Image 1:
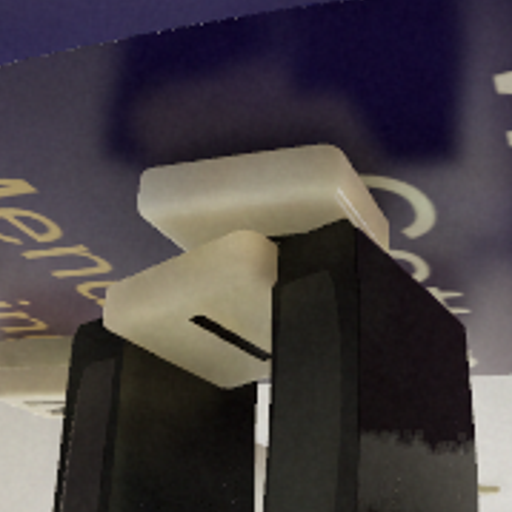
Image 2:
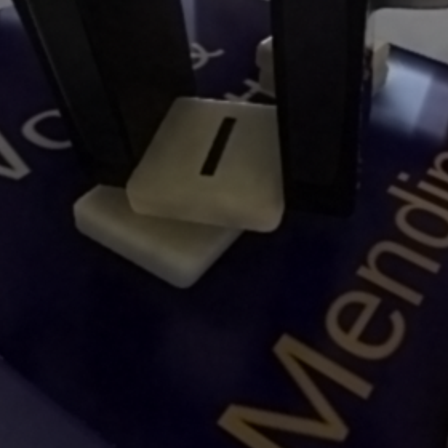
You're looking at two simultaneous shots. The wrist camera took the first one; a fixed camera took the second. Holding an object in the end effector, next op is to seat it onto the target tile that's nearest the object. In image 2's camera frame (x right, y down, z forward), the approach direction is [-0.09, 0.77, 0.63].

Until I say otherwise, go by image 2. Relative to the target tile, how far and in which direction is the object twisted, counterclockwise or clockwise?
It's twisted 18° counterclockwise.
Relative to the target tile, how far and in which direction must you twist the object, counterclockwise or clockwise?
Twist it 18° clockwise.
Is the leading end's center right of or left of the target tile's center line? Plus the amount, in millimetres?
6.6 mm right
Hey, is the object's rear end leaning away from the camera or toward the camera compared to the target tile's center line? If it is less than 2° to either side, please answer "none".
toward
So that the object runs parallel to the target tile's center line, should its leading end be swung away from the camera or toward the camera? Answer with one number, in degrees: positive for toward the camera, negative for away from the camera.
5
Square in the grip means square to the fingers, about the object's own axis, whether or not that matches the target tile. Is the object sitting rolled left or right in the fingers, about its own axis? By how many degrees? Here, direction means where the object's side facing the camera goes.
1° right
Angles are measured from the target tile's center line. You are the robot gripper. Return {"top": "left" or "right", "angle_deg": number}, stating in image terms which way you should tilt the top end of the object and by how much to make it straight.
{"top": "right", "angle_deg": 9}
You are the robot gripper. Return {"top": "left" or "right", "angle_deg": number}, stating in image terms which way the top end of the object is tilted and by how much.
{"top": "left", "angle_deg": 9}
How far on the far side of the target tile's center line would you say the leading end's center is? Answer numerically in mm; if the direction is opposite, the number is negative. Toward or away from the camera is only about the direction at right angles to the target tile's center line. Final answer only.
0.8
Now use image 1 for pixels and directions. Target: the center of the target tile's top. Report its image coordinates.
x=268, y=241
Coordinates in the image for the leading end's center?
x=236, y=299
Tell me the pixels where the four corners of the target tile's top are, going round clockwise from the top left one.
x=128, y=212, x=336, y=186, x=394, y=268, x=217, y=282
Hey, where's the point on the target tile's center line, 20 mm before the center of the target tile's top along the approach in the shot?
x=257, y=451
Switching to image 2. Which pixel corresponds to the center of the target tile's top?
x=172, y=194
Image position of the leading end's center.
x=222, y=169
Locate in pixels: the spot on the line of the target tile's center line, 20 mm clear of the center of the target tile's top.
x=172, y=62
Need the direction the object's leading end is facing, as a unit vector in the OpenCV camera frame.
[0.06, 0.70, 0.71]
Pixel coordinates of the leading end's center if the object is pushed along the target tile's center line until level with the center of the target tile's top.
x=220, y=192
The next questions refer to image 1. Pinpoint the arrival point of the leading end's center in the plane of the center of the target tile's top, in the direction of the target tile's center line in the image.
x=238, y=261
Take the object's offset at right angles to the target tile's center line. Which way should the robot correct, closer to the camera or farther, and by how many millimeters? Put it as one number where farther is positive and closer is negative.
-6.0 mm
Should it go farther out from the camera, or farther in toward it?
Farther in toward the camera, 6.0 mm.
